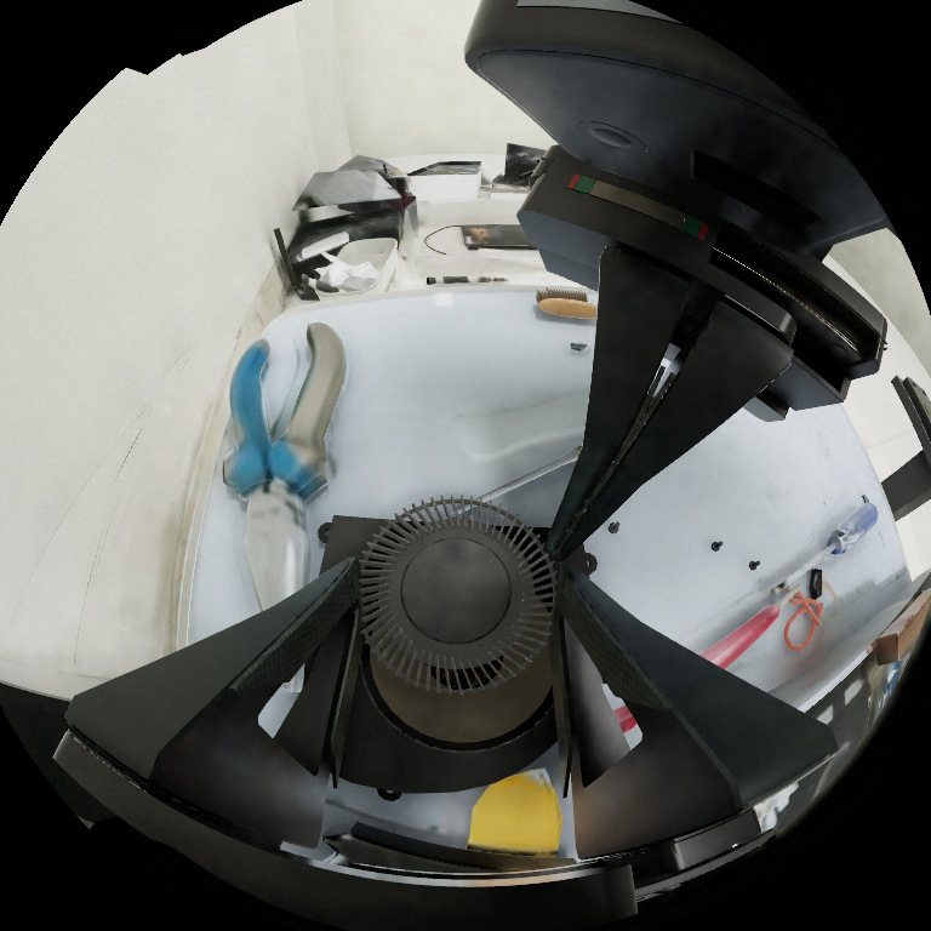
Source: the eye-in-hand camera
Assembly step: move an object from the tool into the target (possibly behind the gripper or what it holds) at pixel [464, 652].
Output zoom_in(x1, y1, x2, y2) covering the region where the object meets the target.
zoom_in(190, 400, 690, 900)
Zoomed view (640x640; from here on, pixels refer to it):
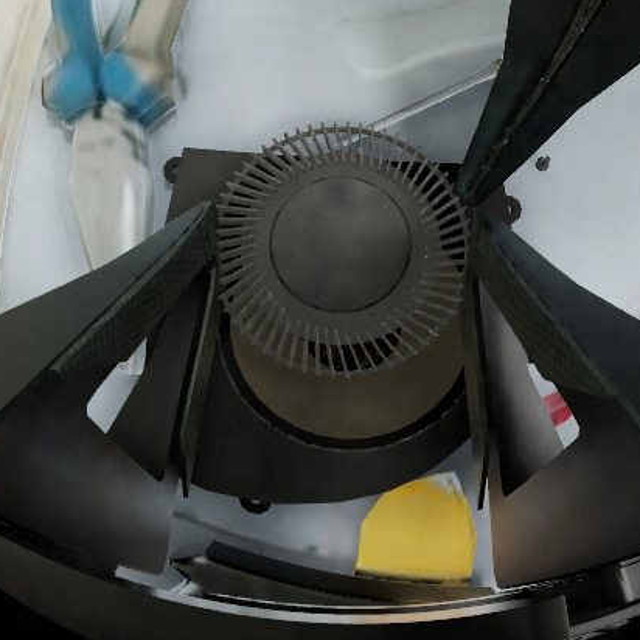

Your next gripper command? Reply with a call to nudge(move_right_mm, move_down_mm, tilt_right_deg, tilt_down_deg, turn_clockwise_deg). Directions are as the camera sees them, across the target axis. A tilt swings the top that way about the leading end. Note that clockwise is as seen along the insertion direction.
nudge(2.4, 17.5, 0, 0, 0)
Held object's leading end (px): (340, 246)
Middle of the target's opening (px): (351, 323)
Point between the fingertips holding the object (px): (340, 235)
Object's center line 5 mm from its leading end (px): (340, 242)
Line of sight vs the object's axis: 10°
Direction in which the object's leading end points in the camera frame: [-0.01, 0.50, 0.87]

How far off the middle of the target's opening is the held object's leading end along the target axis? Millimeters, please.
Unclear from nearly end-on: probably 1 to 12 mm. A side view would help.
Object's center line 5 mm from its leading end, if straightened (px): (340, 242)
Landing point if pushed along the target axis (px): (340, 248)
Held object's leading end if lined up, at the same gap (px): (351, 322)
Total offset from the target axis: 17.7 mm
